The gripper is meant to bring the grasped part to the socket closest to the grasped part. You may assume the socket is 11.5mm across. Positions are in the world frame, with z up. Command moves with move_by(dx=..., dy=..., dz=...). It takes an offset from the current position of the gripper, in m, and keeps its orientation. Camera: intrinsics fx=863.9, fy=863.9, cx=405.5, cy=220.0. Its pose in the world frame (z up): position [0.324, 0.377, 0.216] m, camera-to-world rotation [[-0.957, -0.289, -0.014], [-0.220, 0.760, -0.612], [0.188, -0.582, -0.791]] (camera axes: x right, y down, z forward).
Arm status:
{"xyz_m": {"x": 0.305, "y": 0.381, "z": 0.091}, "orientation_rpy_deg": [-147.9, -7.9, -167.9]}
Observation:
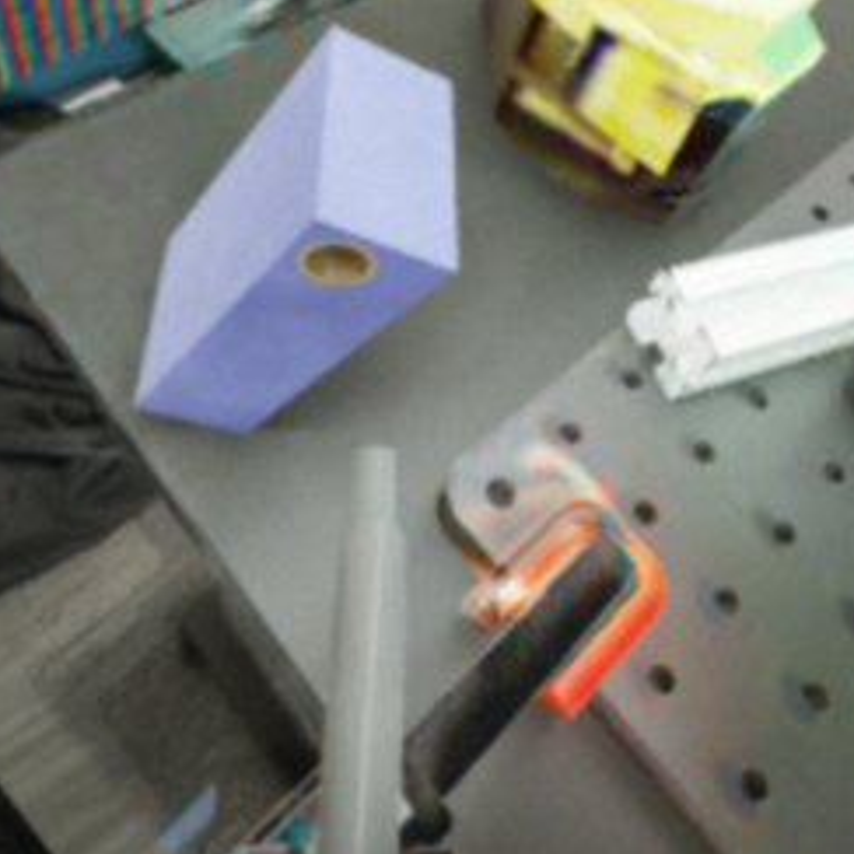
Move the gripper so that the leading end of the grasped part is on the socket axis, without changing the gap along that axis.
move_by(dx=0.008, dy=0.002, dz=0.001)
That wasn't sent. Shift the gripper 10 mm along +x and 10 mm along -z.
move_by(dx=0.010, dy=0.000, dz=-0.010)
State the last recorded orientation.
[-147.9, -7.9, -167.9]
